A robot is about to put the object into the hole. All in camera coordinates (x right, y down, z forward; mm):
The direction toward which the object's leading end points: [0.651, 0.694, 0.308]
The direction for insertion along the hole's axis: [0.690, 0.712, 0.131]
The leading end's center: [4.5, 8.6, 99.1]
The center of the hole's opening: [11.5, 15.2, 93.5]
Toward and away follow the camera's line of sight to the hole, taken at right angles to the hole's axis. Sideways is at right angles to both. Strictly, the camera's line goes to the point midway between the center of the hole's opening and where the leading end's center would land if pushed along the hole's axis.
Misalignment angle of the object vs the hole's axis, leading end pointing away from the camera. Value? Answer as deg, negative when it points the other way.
10
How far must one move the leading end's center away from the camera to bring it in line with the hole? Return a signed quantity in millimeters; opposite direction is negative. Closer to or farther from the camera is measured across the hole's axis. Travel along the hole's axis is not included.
-6.8
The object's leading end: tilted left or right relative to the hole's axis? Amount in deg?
Left, 1°
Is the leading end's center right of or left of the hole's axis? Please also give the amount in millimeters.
Left, 0.2 mm
